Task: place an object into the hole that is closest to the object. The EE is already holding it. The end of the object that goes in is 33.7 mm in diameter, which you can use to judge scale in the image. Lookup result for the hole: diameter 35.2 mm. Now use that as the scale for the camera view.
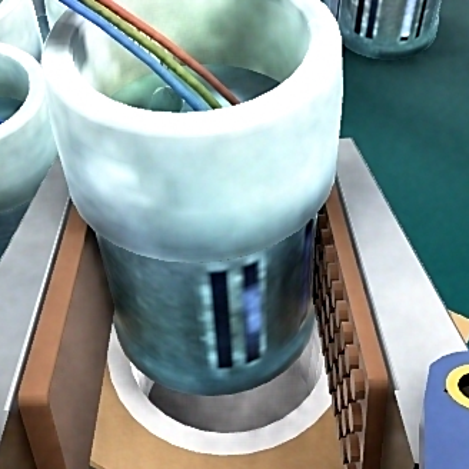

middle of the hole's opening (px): [227, 343]
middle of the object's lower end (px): [215, 312]
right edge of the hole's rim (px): [325, 339]
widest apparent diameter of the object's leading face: 200 px
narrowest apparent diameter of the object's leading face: 158 px
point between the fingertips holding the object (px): [208, 213]
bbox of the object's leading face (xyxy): [115, 238, 315, 398]
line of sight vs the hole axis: 32°
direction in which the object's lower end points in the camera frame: [0.04, 0.62, 0.79]
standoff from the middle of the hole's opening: 9.8 mm
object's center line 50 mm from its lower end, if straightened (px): [202, 70]
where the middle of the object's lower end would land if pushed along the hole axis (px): [216, 342]
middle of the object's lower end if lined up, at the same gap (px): [226, 312]
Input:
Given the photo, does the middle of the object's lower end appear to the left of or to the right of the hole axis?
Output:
left
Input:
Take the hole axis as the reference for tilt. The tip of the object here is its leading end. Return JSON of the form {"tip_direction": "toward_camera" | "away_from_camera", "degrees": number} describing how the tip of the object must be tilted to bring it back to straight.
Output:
{"tip_direction": "away_from_camera", "degrees": 4}
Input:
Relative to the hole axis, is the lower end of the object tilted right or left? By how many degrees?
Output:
right, 1°
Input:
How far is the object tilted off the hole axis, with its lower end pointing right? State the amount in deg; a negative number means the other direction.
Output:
1
